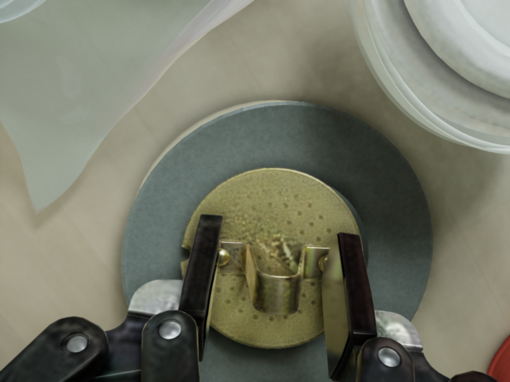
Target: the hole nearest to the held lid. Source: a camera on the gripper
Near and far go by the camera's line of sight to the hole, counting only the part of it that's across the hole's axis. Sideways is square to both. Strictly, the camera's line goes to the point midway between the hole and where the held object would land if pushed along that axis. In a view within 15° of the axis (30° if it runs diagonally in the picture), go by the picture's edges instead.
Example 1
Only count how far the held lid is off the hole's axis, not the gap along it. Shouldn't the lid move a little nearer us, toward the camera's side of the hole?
No
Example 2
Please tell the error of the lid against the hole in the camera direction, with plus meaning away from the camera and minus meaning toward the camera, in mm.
-6.2 mm
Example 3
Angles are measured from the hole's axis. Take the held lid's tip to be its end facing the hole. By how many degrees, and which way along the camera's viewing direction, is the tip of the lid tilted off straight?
9.4° away from the camera
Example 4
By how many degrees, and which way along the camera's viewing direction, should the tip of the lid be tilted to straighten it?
9.4° toward the camera
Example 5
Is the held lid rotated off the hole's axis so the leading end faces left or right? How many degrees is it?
Right, 2.6 degrees
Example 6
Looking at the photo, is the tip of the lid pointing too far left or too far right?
It's pointing too far right.
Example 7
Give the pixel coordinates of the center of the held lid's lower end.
(272, 258)
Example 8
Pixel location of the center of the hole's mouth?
(285, 263)
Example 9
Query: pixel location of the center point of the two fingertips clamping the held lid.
(275, 244)
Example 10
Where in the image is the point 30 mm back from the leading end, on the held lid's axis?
(281, 284)
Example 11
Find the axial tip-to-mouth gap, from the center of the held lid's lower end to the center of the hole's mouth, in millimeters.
5.6 mm
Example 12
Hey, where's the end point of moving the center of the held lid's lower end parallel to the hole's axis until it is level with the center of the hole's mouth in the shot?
(269, 252)
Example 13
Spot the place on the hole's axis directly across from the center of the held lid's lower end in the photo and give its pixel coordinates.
(288, 269)
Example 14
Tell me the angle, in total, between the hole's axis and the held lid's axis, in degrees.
9.7 degrees
